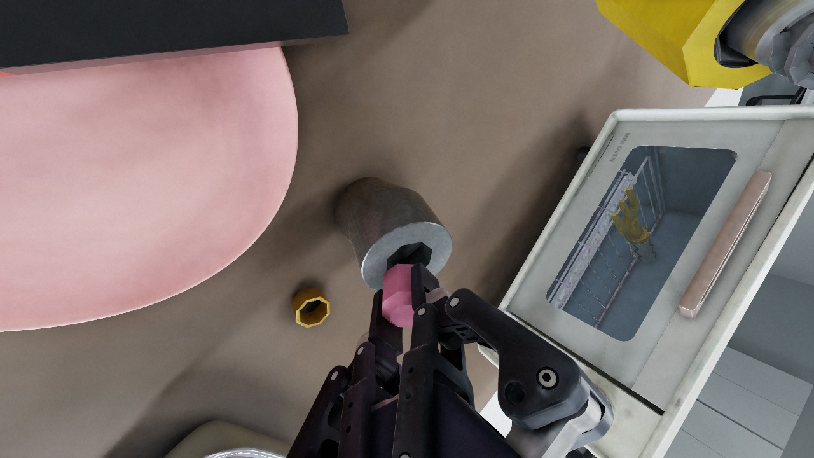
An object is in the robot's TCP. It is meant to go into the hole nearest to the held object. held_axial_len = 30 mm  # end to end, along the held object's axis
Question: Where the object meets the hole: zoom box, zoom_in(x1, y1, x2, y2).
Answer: zoom_in(350, 200, 460, 310)
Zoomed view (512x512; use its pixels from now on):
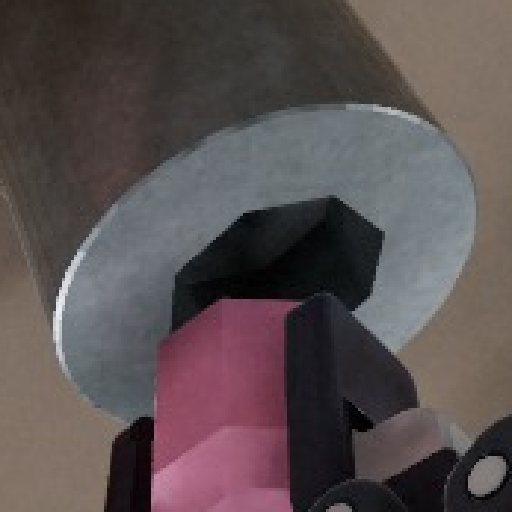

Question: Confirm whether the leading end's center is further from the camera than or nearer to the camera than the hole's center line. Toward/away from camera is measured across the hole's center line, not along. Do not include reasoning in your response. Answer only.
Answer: Further

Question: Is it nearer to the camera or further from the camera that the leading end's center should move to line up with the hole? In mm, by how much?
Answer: 6.9 mm nearer

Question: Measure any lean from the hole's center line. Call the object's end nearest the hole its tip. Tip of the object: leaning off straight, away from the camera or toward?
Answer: Away

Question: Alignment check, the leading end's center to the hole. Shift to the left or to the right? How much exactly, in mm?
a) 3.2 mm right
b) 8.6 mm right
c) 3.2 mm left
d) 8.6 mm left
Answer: b

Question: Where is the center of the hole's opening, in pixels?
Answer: [277, 286]

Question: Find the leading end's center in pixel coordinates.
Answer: [255, 376]

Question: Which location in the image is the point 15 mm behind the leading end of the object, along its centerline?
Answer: [259, 453]

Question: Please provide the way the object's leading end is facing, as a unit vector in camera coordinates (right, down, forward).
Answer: [-0.05, -0.51, 0.86]

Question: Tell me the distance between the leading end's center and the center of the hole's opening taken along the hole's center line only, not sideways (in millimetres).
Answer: 7.3

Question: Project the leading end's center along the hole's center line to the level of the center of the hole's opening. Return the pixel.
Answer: [237, 339]

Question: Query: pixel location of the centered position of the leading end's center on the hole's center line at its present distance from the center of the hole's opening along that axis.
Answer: [296, 322]

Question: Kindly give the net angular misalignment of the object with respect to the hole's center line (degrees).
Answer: 21
